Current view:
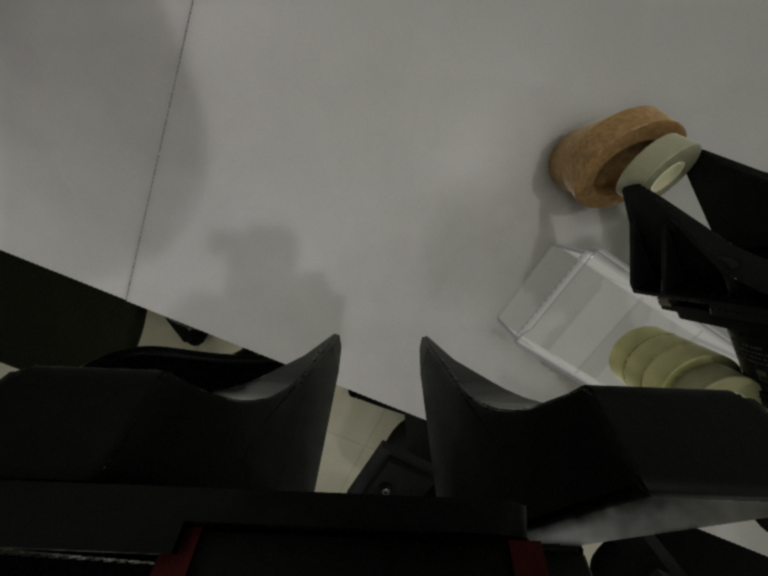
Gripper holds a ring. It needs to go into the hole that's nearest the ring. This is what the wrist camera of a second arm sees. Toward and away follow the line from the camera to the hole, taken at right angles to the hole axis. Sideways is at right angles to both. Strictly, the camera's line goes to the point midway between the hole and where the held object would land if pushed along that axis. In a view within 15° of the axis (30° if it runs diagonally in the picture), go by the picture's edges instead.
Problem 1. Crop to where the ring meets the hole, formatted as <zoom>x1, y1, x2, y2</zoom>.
<zoom>520, 50, 710, 240</zoom>
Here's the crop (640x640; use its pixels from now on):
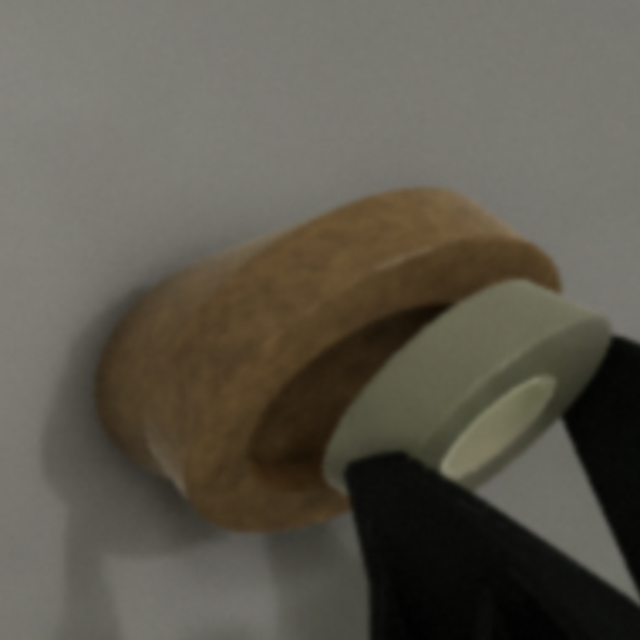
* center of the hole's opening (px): (361, 405)
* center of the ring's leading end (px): (421, 388)
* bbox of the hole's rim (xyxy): [246, 304, 486, 491]
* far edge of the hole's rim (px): (406, 448)
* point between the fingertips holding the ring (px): (508, 392)
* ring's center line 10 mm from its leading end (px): (462, 411)
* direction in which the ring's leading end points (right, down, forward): [-0.39, -0.72, 0.57]
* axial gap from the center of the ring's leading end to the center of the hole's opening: 12.0 mm
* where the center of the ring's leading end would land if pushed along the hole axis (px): (389, 358)
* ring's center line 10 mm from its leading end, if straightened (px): (449, 415)
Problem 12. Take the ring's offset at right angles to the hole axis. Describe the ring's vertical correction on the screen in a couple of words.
Move it down
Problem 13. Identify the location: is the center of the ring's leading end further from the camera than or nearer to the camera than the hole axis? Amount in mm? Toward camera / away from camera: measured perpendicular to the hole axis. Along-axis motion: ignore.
7.8 mm nearer
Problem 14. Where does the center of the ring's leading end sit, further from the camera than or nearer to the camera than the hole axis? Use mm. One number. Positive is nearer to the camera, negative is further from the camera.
+7.8
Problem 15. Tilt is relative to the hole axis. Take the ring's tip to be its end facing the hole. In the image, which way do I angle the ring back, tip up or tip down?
Tip up
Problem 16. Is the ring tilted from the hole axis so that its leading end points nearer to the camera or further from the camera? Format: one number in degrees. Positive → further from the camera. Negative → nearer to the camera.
-14
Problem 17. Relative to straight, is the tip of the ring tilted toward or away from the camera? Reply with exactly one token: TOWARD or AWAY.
TOWARD
